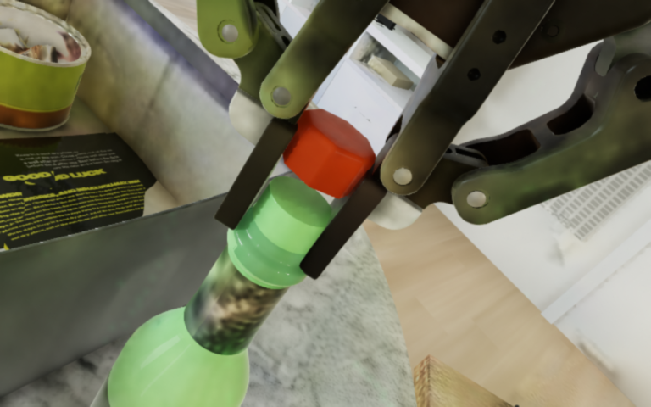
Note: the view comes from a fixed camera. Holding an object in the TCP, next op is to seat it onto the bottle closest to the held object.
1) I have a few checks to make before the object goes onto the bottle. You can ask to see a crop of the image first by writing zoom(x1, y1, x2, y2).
zoom(230, 100, 380, 250)
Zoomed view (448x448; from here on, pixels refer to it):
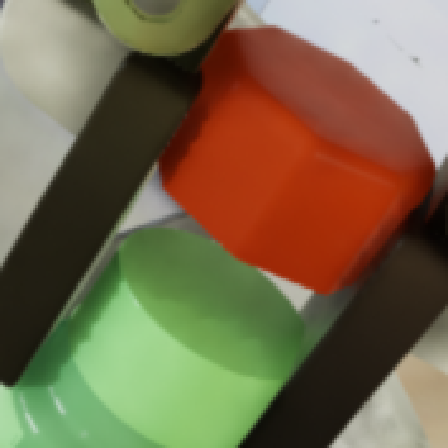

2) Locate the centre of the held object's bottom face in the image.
[261, 207]

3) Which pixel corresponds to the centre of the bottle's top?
[218, 300]

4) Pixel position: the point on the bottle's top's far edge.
[246, 257]

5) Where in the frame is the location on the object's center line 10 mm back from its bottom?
[316, 126]

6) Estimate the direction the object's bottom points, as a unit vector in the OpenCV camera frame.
[-0.52, 0.72, 0.46]

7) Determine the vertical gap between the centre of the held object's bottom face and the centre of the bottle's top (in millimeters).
10.1 mm

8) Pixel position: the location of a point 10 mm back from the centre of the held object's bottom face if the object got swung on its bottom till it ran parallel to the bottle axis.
[315, 126]

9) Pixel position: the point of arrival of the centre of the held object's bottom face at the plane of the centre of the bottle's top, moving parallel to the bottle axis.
[209, 283]

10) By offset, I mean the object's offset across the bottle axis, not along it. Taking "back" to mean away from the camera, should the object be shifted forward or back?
forward

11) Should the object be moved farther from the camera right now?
No

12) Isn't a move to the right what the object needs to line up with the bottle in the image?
Yes

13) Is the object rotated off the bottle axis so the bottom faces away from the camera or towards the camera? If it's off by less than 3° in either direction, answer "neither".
neither
